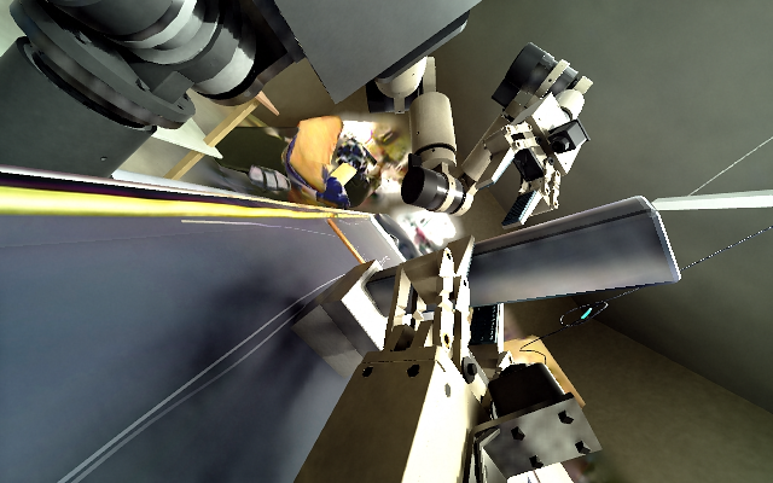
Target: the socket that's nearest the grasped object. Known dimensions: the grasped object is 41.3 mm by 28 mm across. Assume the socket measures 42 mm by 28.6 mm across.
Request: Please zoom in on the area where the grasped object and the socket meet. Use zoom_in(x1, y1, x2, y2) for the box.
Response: zoom_in(310, 160, 520, 370)
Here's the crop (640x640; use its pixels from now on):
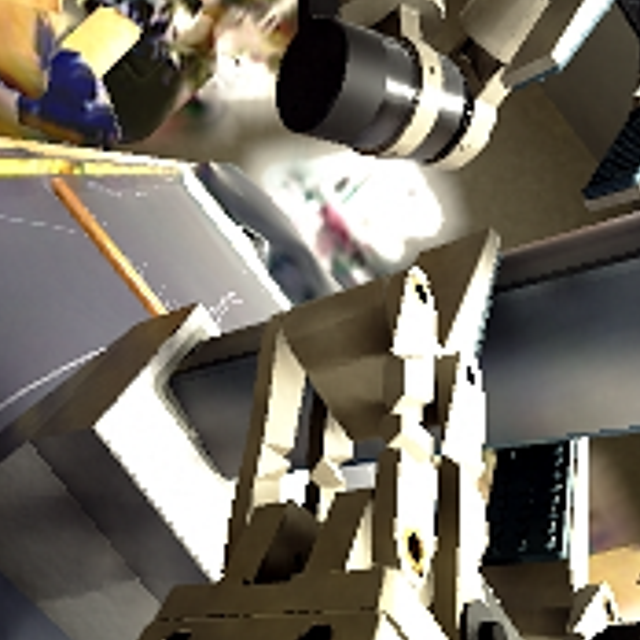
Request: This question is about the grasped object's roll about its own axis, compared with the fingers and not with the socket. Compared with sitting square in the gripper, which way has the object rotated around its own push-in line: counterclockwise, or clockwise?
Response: It has rotated clockwise, by 7 degrees.
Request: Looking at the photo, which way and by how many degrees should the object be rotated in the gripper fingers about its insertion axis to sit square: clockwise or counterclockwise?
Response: counterclockwise, 7°
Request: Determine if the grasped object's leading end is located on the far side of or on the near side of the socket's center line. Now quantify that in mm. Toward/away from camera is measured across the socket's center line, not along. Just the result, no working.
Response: 2 mm to the near side
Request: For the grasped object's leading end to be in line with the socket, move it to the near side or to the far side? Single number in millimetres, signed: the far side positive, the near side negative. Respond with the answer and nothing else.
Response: 2
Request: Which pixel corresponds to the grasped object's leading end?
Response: x=213, y=408
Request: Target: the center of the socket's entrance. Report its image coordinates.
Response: x=215, y=408
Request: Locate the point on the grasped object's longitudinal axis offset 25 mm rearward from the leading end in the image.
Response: x=269, y=396
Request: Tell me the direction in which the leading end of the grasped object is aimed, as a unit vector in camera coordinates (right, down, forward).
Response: [-0.72, 0.28, 0.64]
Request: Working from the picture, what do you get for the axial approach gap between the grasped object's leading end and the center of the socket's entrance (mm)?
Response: 2
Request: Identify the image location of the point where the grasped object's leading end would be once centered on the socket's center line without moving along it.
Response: x=219, y=407
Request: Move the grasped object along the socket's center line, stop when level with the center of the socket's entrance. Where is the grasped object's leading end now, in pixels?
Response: x=210, y=408
